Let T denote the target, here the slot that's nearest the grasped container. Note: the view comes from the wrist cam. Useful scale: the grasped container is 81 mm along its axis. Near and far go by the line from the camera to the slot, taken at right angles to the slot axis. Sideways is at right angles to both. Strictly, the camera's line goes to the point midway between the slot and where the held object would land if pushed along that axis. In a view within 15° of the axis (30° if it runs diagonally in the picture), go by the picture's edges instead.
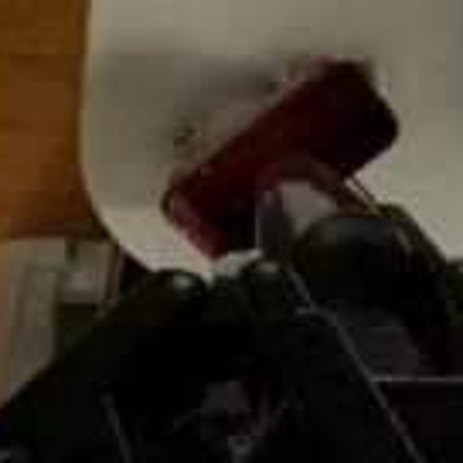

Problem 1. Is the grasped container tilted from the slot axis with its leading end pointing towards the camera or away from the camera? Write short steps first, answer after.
Leading end at (293, 192)
50 mm back along its center line: (322, 232)
If it were straight, that would be at (339, 280)
The difference has a component of 43.0 px towards the camera
At about 2.5 px/mm, that's 43.0 / 2.5 = 17.2 mm
Its rear end leans asin(17.2 / 50) = 20° that way, so its leading end points away from the camera
=> away
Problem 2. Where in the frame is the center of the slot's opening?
(281, 169)
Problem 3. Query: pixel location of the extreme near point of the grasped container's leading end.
(274, 158)
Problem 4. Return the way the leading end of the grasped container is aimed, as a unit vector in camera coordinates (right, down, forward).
[-0.06, -0.09, 0.99]
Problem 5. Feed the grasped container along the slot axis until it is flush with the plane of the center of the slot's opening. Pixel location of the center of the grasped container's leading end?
(281, 169)
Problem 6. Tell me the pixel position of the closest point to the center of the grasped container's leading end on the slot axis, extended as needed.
(294, 192)
